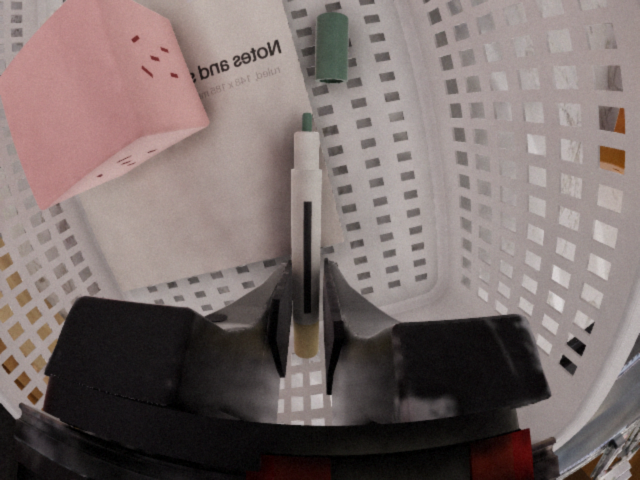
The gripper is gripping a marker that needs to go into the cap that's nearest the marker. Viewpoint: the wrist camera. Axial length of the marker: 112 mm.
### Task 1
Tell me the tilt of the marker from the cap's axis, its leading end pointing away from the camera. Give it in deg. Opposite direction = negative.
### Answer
3
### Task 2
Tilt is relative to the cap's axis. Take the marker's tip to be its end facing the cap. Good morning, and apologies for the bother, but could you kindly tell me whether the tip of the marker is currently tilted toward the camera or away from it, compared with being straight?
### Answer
Away
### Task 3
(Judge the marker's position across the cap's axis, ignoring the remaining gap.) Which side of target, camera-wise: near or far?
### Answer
Near.
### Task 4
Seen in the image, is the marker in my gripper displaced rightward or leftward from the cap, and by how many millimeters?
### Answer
Leftward, 9.6 mm
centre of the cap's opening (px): (331, 81)
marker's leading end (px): (307, 112)
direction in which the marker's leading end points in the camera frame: [0.02, -0.95, -0.31]
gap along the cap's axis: 14.2 mm
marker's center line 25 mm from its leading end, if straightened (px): (306, 173)
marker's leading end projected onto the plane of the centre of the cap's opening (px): (307, 77)
